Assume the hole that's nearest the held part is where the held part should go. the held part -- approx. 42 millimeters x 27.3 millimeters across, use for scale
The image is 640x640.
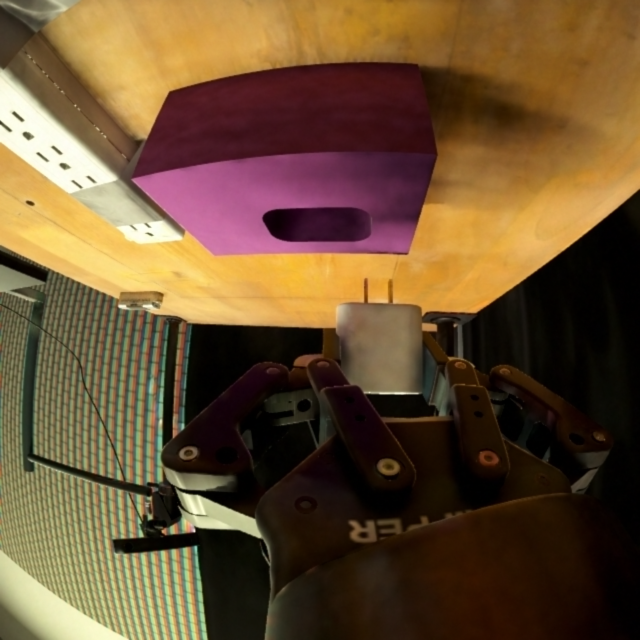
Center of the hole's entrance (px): (318, 226)
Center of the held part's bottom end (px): (378, 279)
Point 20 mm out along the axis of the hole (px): (315, 269)
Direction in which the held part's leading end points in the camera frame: [0.04, -0.98, 0.20]
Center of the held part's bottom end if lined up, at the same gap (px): (316, 250)
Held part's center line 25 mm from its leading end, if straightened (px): (377, 327)
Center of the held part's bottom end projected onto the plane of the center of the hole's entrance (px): (378, 259)

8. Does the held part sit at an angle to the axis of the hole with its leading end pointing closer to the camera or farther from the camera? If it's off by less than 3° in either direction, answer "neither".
neither

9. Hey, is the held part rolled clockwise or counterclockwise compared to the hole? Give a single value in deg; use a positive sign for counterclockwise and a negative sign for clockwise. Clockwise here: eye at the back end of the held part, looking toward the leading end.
-4.7

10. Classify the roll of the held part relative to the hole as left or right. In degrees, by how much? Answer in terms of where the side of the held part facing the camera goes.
4.7° right

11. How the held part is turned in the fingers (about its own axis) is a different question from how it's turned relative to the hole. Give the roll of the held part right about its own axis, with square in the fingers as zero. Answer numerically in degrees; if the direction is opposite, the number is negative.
-3.1

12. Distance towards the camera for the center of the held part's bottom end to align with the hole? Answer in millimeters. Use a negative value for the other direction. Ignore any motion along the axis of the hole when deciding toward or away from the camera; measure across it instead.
34.9
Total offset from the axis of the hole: 45.2 mm
